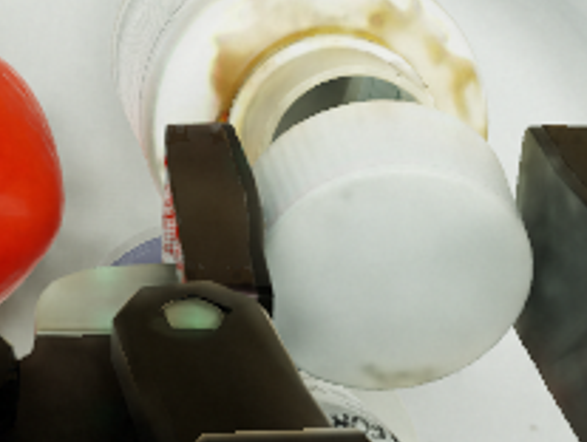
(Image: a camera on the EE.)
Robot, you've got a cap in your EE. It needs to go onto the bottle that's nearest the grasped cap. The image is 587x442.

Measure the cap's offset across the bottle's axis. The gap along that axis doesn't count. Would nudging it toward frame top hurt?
No

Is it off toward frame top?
No

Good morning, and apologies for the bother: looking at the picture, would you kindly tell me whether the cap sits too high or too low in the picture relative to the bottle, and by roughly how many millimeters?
Too low, by 1.2 mm

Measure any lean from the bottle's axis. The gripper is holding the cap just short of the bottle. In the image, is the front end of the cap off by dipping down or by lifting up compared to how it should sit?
up

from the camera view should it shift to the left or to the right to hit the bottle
to the right

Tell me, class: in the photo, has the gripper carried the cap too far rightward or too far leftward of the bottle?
It has carried it too far leftward.
